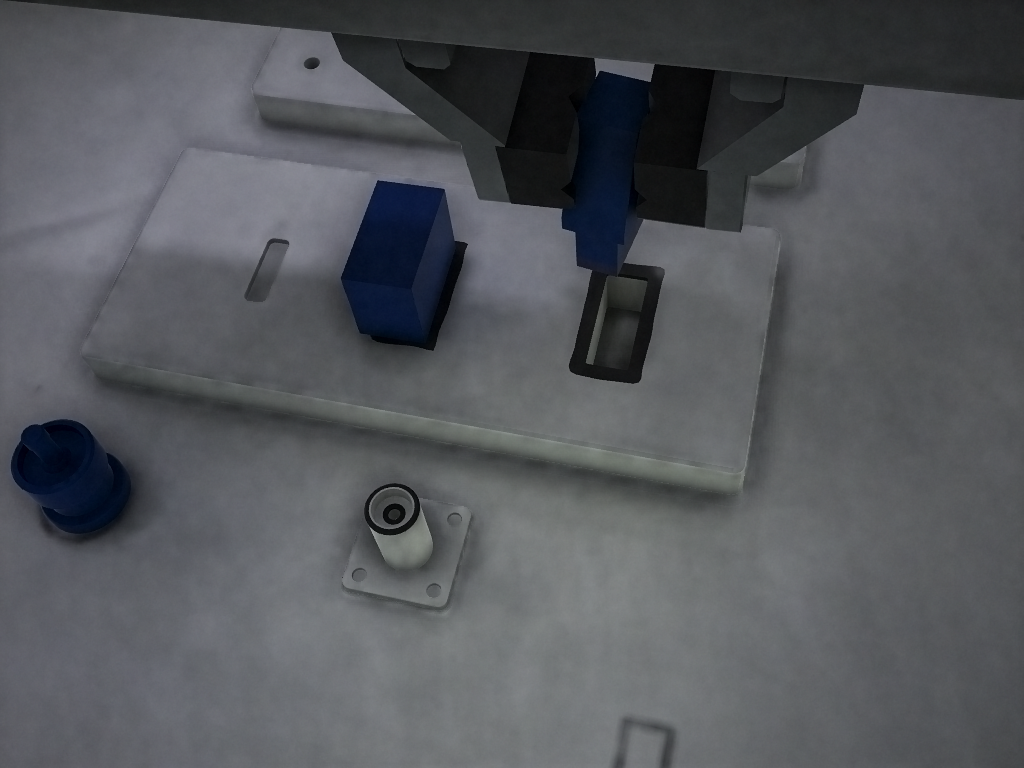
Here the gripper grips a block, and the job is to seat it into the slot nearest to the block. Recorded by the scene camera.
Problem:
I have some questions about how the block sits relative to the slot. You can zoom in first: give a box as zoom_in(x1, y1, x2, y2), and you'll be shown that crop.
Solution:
zoom_in(450, 50, 820, 420)
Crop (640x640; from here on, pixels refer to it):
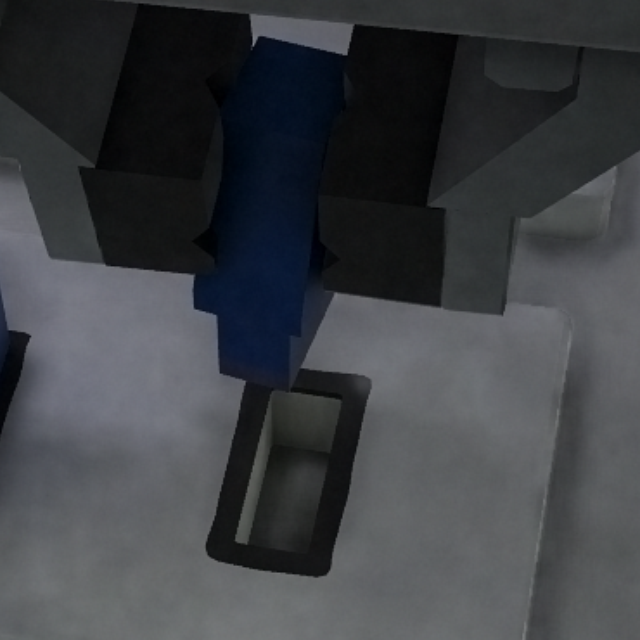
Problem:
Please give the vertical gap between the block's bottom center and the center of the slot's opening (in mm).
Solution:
22.6
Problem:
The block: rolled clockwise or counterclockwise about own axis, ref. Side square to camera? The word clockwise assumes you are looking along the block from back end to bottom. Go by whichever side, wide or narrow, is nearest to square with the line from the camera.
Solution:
Clockwise
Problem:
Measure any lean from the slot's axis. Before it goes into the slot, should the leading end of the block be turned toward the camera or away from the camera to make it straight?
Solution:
away
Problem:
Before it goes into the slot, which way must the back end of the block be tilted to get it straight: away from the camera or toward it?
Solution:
The back end must be tilted 1.5° toward the camera.
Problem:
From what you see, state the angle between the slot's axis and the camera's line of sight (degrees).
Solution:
34.2
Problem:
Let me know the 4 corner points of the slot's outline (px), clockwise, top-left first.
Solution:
(271, 382), (344, 393), (308, 555), (232, 542)
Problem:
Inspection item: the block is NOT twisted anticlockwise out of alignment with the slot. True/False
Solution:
True
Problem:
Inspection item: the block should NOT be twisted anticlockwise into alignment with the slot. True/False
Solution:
False
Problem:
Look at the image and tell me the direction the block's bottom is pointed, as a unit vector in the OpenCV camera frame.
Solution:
[0.08, 0.54, 0.84]
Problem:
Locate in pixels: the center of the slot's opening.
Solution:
(289, 466)
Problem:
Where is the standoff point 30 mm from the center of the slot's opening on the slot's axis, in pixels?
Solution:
(291, 268)
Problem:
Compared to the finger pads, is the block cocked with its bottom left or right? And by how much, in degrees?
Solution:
0.9° left
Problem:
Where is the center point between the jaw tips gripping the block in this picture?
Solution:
(292, 223)
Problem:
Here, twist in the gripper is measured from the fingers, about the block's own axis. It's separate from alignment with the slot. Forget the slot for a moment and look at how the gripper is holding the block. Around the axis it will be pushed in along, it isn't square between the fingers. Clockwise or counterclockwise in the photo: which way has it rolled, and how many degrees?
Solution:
clockwise, 8.9 degrees
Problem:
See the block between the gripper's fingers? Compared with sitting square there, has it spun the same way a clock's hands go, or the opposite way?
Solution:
It has spun the same way as a clock's hands, by 8.9°.
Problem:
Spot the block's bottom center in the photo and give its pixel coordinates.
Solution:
(289, 306)
